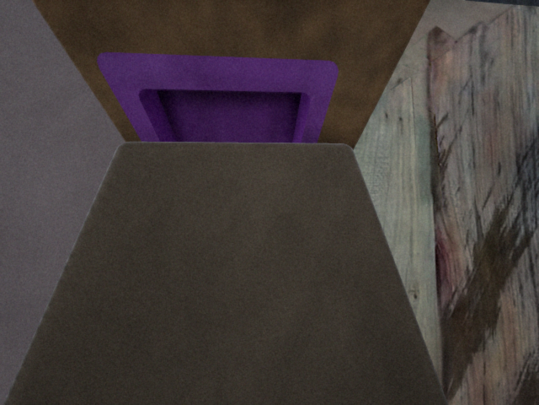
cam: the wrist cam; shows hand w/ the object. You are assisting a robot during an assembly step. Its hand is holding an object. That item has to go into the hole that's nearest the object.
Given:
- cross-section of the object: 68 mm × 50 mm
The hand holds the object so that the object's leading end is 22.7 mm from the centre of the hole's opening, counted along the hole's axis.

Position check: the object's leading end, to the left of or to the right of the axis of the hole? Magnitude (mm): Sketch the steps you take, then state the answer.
Leading end at (246,211), hole at (236,173)
Gap along the axis ≈ 22.7 mm
Pushed straight in, it lands at (246,166)
Its miss has a component of 9.5 px to the right
Scale that way ≈ 2.33 px/mm
Offset = 9.5 / 2.33 = 4.1 mm
Final answer: right, 4.1 mm
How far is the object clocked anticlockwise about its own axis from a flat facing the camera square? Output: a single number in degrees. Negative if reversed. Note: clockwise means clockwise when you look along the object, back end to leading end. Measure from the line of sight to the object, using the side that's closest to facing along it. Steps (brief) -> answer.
Across its leading end, its midline runs from (175,212) to (312,209)
Square to the camera, that would run from (174,211) to (312,210)
So it's rolled about 2° anticlockwise
Final answer: 2
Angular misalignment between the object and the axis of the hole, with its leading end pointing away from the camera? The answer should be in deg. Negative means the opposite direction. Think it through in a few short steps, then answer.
If it were straight, the object would be seen about 58° from end-on
It's seen about 63° from end-on
Its back end leans 63 - 58 = 5° further from the camera, so its leading end points nearer to the camera
Final answer: -5
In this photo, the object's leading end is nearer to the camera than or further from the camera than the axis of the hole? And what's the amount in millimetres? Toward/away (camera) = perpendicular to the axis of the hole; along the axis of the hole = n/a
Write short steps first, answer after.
Leading end at (246,211), hole at (236,173)
Gap along the axis ≈ 22.7 mm
Pushed straight in, it lands at (246,166)
Its miss has a component of 7.3 px nearer to the camera
Scale that way ≈ 1.64 px/mm
Offset = 7.3 / 1.64 = 4.5 mm
Final answer: nearer, 4.5 mm
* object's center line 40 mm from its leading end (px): (247,348)
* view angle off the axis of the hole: 47°
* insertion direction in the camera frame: [-0.07, -0.82, 0.57]
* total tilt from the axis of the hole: 5°
